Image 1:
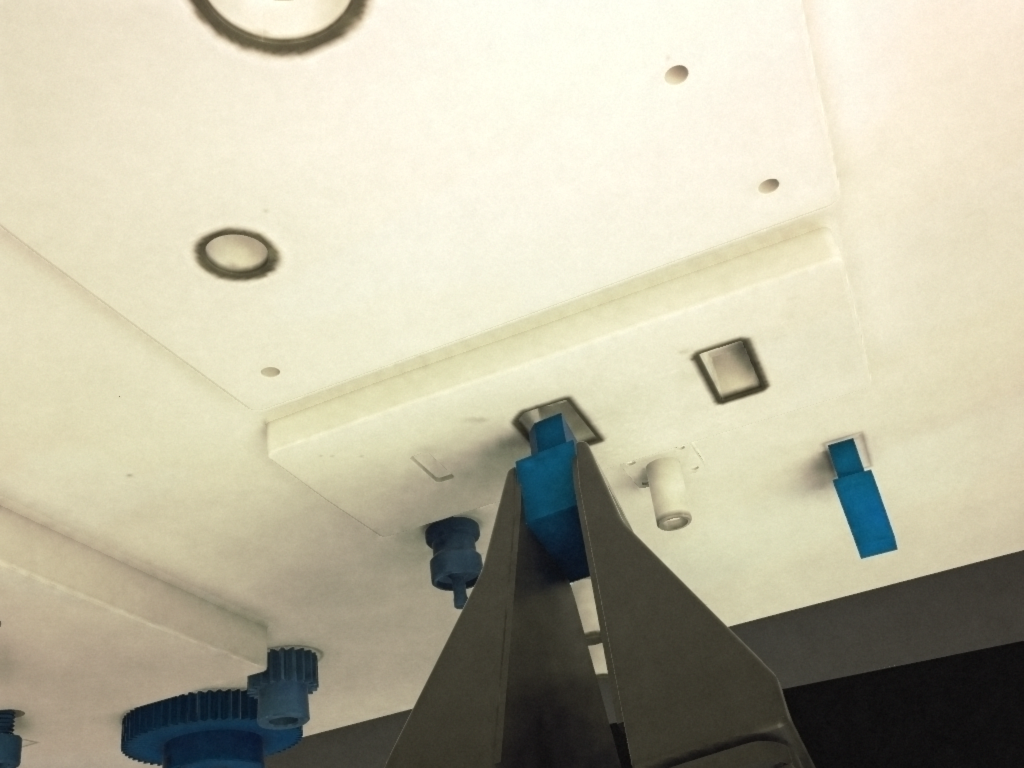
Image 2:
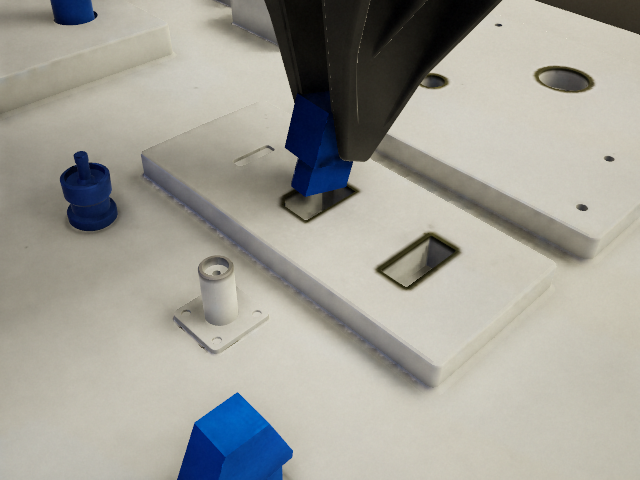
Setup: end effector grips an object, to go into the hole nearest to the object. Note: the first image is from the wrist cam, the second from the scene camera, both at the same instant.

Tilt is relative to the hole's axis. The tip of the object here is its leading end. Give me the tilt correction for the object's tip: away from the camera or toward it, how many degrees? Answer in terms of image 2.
Away from the camera, 8°
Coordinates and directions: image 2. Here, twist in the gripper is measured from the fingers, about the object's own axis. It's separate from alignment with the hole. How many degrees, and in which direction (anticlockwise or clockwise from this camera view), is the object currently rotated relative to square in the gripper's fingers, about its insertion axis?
2°, clockwise
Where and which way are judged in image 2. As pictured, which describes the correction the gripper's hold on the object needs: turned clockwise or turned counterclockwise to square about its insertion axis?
It needs to be turned counterclockwise.
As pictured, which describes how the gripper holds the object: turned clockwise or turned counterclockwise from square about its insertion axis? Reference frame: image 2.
It's held turned clockwise from square.
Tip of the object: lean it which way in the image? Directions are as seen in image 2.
Right
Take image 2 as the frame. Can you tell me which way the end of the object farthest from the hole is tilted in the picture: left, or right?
Right
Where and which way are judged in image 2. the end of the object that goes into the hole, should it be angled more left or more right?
right
